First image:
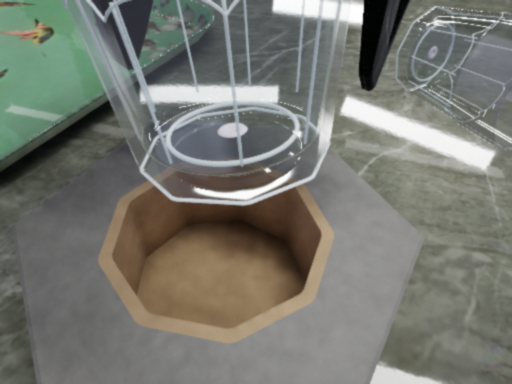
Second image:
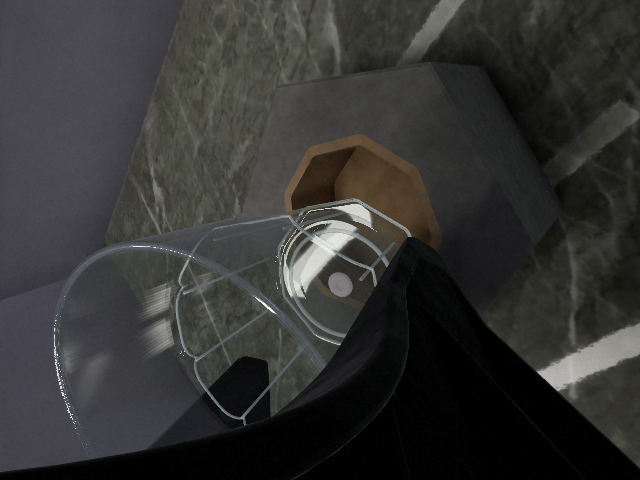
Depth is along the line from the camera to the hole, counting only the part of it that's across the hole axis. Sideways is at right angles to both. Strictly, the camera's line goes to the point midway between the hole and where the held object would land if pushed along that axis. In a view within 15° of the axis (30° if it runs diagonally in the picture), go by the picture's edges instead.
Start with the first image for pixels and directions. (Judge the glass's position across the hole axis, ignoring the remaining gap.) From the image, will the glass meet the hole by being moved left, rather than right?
Yes
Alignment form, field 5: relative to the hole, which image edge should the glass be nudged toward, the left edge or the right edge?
Left edge
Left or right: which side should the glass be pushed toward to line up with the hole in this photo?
left
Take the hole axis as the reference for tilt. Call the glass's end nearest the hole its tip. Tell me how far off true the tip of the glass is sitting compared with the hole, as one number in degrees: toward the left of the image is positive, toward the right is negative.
-5°
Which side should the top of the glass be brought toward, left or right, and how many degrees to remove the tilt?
Right, 5°
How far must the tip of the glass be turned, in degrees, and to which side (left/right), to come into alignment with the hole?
5 degrees, left
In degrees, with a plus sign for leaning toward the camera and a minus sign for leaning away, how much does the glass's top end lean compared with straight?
-10°
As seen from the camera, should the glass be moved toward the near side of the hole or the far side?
near
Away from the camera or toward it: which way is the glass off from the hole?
away
